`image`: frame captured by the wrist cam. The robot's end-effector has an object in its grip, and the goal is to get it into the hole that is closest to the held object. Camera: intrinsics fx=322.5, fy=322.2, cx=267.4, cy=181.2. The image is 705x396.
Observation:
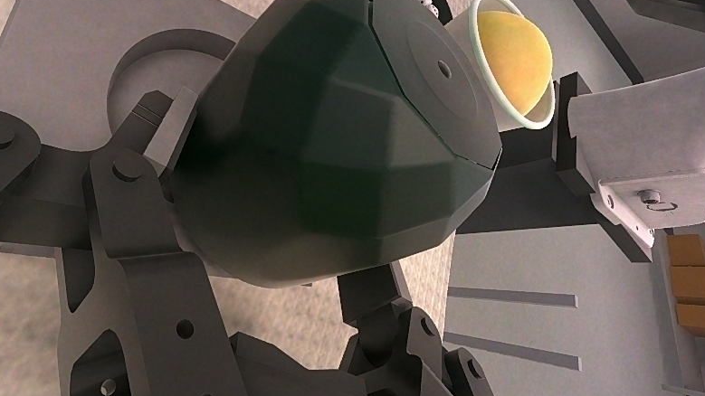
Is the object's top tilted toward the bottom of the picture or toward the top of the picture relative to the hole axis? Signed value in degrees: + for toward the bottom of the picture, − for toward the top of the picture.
-10
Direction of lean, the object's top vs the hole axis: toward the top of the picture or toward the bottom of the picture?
up
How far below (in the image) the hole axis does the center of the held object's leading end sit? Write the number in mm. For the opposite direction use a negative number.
27.1
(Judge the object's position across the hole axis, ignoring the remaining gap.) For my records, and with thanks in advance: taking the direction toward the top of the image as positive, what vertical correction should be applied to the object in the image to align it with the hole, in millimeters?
+27.1 mm
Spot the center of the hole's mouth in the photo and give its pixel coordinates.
(214, 117)
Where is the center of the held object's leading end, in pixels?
(270, 180)
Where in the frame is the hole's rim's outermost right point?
(295, 135)
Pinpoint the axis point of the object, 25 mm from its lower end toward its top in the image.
(315, 151)
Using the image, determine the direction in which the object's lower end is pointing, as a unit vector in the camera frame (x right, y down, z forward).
[-0.55, 0.36, 0.75]
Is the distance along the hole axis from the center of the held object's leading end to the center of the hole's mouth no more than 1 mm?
no
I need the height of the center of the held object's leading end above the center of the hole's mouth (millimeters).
13.8
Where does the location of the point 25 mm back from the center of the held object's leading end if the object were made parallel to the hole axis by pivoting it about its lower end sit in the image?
(311, 163)
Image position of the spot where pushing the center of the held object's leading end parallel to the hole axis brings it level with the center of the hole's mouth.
(253, 188)
